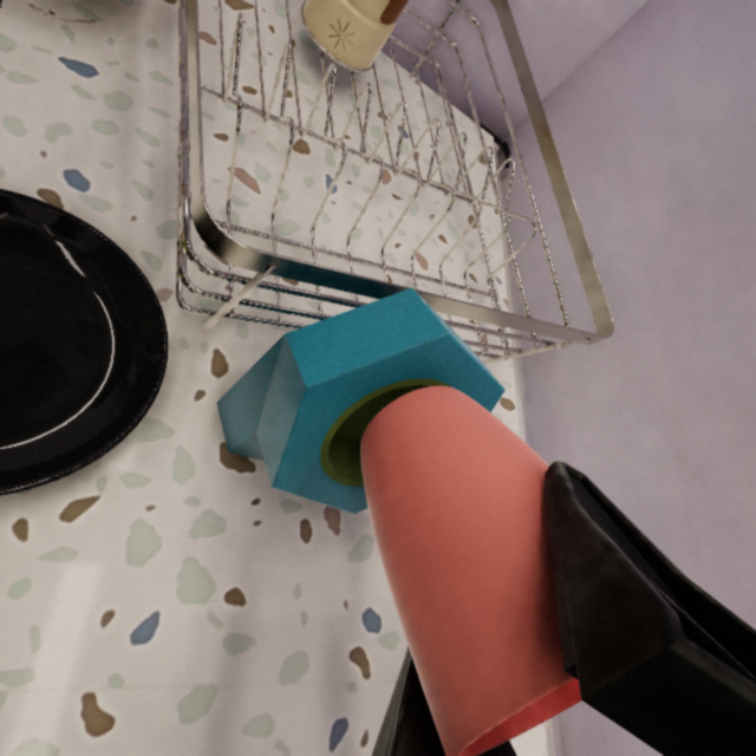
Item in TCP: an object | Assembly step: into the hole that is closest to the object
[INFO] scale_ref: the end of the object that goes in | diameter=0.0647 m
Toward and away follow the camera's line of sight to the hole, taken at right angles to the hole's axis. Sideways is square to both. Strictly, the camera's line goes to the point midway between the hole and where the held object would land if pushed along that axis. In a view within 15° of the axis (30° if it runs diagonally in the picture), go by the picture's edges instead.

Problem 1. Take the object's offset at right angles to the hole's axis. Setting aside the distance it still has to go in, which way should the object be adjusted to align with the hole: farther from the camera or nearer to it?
Farther
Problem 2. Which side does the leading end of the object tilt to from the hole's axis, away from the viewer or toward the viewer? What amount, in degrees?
0°
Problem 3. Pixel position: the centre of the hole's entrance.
(394, 437)
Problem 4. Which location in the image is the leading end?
(415, 428)
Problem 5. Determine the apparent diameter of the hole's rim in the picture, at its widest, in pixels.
138
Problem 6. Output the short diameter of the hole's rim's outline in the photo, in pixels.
80
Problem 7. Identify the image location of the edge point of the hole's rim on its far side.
(412, 467)
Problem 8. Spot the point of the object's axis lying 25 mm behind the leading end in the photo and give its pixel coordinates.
(441, 473)
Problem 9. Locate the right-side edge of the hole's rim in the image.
(453, 403)
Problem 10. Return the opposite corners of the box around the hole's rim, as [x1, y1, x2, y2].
[328, 385, 455, 481]
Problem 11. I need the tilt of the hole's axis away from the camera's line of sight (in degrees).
55
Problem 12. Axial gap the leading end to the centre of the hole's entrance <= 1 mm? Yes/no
no
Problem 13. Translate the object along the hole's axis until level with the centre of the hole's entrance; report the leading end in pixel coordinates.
(403, 409)
